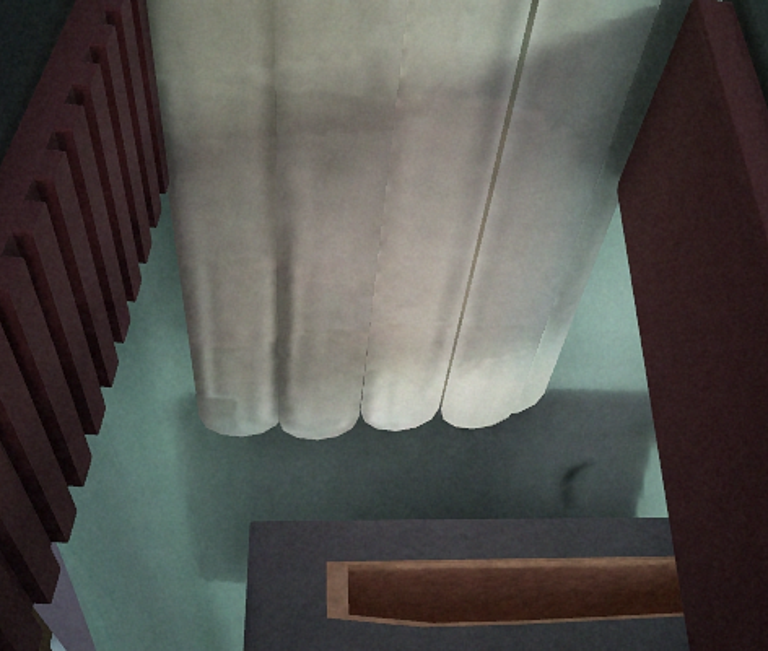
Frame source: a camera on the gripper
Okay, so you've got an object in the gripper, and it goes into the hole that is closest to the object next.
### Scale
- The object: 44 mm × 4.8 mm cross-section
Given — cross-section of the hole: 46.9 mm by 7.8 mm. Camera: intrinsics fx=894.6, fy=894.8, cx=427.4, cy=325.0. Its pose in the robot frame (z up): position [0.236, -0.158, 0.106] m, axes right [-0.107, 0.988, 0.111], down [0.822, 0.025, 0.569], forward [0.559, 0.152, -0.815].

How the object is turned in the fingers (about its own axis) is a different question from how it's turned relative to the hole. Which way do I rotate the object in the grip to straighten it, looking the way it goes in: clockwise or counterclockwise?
clockwise
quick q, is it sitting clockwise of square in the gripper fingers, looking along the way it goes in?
no
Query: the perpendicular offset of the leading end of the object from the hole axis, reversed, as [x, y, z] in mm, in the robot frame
[5.1, 20.2, 20.5]
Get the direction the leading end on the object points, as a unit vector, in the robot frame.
[0.96, 0.01, -0.28]
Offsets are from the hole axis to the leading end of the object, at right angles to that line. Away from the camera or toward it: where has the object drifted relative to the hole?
Away from it
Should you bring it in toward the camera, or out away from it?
In toward the camera
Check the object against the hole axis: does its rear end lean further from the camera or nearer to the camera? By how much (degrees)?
Nearer, 3°
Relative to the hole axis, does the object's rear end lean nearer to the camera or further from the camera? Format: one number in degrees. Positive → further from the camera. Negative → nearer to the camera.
-3
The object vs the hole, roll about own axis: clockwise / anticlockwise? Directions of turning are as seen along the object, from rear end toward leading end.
Anticlockwise
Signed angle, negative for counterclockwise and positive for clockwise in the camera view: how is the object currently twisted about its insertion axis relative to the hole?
-3°
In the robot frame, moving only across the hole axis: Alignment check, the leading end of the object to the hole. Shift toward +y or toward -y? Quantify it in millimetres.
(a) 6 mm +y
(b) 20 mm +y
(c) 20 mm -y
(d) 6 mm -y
b
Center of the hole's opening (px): (536, 590)
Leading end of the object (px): (371, 421)
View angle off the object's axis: 33°
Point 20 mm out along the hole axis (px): (576, 509)
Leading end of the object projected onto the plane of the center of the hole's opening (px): (368, 447)
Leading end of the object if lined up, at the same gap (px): (547, 567)
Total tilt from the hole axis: 3°
